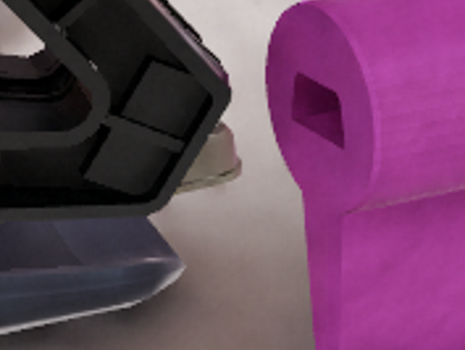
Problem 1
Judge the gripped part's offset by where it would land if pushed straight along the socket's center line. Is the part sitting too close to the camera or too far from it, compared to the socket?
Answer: Too far

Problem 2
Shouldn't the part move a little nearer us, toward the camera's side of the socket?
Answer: Yes

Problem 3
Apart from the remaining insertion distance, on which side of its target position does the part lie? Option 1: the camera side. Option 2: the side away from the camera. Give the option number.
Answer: 2

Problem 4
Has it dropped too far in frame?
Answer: Yes
